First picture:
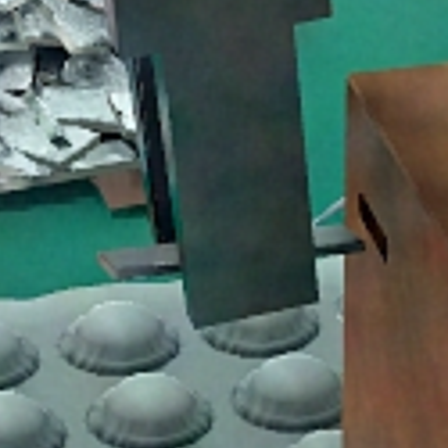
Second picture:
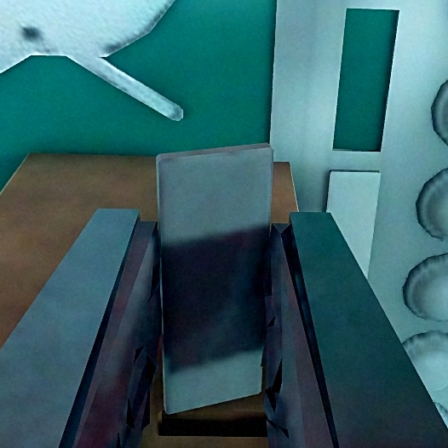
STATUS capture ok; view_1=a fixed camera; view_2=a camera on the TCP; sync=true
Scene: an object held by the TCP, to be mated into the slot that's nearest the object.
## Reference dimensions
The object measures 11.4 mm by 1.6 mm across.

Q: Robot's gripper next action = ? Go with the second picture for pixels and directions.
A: Twist the object 17 degrees clockwise, as seen from its tail end. Move the object 1.0 mm to the near side. Then push it straight in.
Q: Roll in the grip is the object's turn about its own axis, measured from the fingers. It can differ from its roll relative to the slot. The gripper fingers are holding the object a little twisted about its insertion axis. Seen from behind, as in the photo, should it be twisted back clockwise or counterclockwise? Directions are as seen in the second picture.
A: Clockwise
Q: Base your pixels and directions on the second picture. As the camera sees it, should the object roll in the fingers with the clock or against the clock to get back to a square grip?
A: with the clock
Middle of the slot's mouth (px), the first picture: (373, 227)
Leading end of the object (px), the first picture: (353, 237)
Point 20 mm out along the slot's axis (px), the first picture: (219, 245)
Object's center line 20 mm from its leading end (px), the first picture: (199, 255)
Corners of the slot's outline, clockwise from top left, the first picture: (359, 189), (387, 240), (387, 265), (359, 215)
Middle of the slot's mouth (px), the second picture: (214, 423)
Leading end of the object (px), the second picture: (213, 400)
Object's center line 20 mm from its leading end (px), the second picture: (214, 255)
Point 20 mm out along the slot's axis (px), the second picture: (219, 281)
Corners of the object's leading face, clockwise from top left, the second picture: (163, 406), (257, 384), (261, 394), (166, 416)
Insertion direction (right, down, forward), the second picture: [-0.05, 0.91, 0.41]
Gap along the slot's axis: 2.6 mm
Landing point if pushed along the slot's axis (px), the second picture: (212, 416)
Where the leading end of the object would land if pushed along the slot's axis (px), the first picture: (373, 235)
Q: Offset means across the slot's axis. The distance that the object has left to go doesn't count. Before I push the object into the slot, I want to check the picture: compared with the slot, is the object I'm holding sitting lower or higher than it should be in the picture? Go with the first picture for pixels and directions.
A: lower
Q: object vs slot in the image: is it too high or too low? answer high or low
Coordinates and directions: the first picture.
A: low
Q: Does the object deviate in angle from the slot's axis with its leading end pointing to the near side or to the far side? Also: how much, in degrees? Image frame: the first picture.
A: 1 degree to the far side
